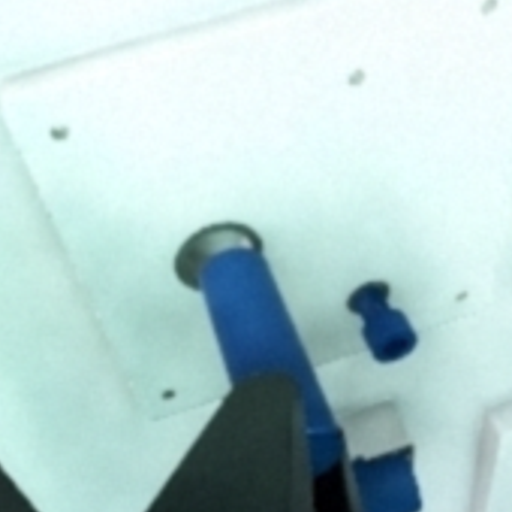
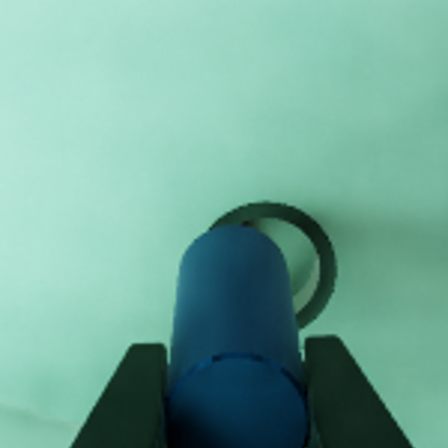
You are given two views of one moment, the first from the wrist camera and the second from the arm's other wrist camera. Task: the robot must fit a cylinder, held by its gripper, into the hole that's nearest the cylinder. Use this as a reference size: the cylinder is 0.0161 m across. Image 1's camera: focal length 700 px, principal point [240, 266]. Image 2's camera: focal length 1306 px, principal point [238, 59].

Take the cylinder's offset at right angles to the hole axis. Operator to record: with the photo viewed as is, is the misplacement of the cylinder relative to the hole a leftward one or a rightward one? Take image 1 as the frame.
Rightward

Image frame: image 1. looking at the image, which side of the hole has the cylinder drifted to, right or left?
right

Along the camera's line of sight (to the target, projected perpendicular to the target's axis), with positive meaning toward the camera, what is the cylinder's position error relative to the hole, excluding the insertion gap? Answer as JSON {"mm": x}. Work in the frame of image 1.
{"mm": 5.8}

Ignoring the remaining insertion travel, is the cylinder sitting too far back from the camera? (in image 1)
No.

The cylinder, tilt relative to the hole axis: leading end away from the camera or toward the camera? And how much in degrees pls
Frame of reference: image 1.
1° away

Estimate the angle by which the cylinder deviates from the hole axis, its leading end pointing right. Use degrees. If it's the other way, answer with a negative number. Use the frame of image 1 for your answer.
1
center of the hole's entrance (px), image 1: [219, 258]
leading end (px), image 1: [233, 273]
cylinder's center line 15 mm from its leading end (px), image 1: [250, 320]
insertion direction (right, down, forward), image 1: [-0.27, -0.66, 0.70]
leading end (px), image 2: [233, 277]
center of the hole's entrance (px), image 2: [264, 271]
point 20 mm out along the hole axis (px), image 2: [272, 316]
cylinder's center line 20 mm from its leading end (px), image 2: [234, 327]
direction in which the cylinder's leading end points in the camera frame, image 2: [-0.01, -0.16, 0.99]
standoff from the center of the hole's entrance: 1.19 cm
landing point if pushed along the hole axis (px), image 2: [231, 252]
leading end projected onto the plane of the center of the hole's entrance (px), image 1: [220, 239]

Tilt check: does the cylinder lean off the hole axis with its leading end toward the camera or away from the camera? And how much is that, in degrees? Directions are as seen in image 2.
0°
